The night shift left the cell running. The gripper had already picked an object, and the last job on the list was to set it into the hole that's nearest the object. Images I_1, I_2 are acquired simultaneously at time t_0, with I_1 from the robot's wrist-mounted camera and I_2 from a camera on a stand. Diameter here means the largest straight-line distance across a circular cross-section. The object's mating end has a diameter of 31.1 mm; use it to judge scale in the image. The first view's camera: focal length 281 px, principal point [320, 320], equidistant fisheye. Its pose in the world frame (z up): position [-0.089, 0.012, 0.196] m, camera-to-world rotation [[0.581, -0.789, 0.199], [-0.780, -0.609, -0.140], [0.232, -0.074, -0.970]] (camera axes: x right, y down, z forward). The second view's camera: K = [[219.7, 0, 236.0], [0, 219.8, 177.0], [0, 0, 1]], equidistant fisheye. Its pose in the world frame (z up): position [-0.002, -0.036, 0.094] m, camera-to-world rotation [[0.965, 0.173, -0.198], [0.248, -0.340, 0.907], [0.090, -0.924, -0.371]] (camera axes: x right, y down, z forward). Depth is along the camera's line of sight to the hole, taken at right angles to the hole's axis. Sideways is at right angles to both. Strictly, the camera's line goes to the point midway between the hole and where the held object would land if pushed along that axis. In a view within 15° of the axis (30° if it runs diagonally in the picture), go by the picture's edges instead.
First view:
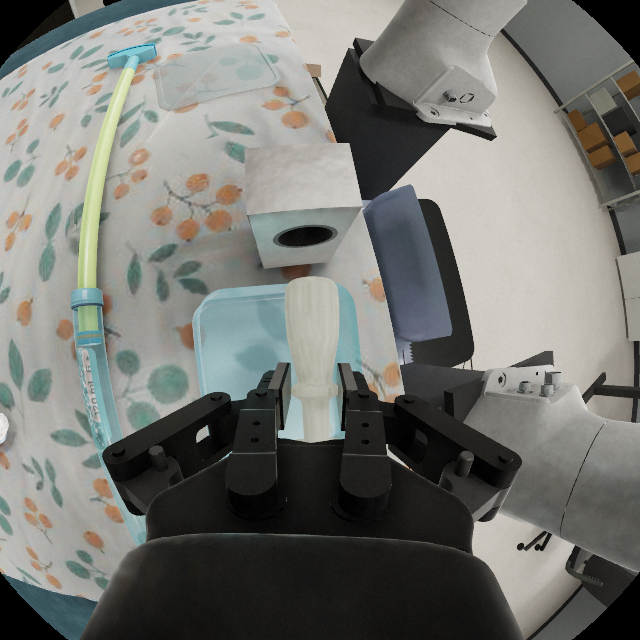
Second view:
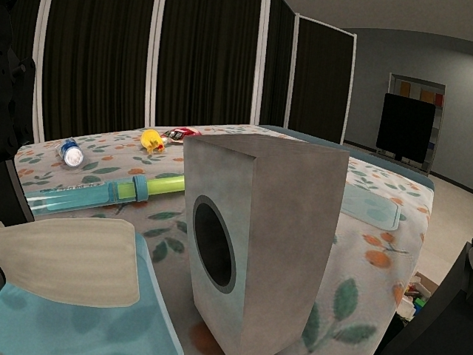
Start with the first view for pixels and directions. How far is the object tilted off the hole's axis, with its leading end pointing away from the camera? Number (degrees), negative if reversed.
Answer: 8

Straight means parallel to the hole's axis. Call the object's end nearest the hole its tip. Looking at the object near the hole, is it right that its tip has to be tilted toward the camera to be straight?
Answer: Yes

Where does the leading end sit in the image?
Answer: [311, 283]

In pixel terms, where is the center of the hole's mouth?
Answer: [305, 237]

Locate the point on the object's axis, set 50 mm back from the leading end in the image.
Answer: [314, 370]

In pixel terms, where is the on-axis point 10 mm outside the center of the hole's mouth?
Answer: [307, 253]

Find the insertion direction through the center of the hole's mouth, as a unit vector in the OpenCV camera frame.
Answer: [-0.13, -0.99, 0.05]

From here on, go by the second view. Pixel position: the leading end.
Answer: [136, 262]

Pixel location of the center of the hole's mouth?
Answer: [210, 245]

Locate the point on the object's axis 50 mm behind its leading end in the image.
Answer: [12, 255]

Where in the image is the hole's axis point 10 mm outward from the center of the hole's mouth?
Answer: [185, 251]

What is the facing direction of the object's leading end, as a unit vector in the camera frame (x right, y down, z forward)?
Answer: [0.90, 0.04, 0.43]

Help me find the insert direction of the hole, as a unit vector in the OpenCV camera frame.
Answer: [0.86, -0.11, 0.49]

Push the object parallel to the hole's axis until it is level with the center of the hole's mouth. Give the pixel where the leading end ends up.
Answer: [210, 246]

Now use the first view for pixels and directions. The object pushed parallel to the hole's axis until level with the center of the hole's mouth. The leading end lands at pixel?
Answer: [305, 237]
